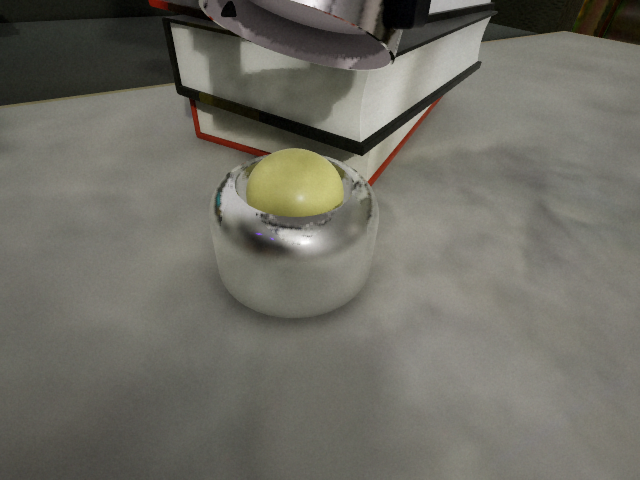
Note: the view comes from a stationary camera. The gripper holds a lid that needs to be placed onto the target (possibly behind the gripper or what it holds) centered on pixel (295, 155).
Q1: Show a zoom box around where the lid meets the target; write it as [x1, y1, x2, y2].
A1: [140, 0, 440, 300]
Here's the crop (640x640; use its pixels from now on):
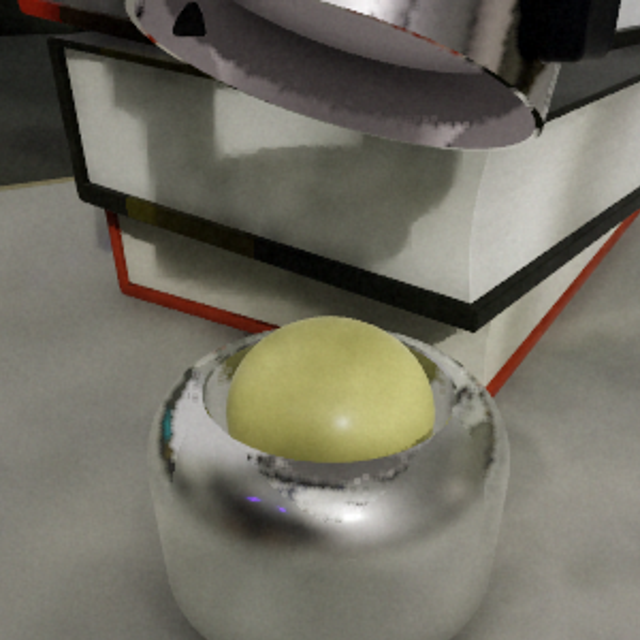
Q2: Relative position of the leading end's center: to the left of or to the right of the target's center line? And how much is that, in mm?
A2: right, 2 mm
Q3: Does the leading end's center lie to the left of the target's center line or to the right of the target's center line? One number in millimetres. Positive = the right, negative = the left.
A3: 2
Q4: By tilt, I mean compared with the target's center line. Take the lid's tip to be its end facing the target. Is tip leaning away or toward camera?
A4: toward
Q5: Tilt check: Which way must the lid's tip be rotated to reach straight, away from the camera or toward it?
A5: The tip must be rotated 24° away from the camera.
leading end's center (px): (341, 82)
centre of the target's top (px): (331, 330)
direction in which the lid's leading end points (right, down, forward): [-0.24, 0.94, 0.26]
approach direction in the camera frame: [-0.04, 0.76, 0.65]
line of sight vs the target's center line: 63°
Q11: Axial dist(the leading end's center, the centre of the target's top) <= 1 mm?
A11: no
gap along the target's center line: 42 mm
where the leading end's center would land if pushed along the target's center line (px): (339, 331)
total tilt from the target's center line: 27°
